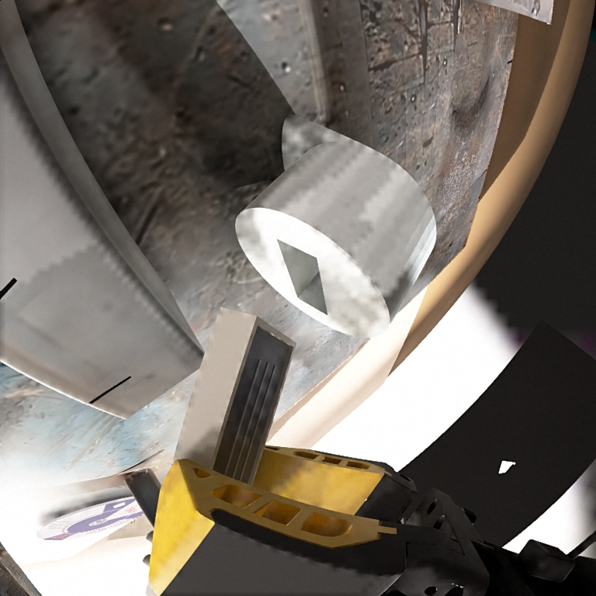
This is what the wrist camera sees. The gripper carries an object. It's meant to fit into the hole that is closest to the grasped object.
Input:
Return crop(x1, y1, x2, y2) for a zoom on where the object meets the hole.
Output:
crop(70, 210, 440, 580)
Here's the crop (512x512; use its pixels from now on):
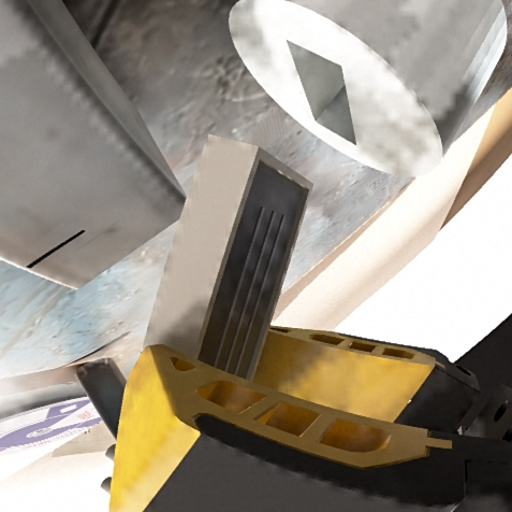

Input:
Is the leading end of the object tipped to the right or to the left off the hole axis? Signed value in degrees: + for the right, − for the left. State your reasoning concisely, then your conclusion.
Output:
Leading end at x=268, y=162
50 mm back along its center line: x=213, y=336
If it were straight, that would be at x=155, y=306
The difference has a component of 64.8 px to the right
At about 3.78 px/mm, that's 64.8 / 3.78 = 17.1 mm
Its tail end leans asin(17.1 / 50) = 20° that way, so its leading end points to the left
Answer: -20

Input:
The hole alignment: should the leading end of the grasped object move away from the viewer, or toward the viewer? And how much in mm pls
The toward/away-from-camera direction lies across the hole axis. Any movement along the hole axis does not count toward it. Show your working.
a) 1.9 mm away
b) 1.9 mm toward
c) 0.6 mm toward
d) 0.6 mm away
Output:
Leading end at x=268, y=162, hole at x=325, y=99
Gap along the axis ≈ 23.8 mm
Pushed straight in, it lands at x=319, y=97
Its miss has a component of 2.4 px away from the viewer
Scale that way ≈ 1.25 px/mm
Offset = 2.4 / 1.25 = 1.9 mm
Answer: b

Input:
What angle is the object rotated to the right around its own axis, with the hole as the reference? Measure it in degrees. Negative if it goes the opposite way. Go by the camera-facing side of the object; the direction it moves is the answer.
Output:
-3

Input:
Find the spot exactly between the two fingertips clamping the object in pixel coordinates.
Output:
x=192, y=351

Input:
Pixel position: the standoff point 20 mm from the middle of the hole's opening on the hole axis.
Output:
x=282, y=154
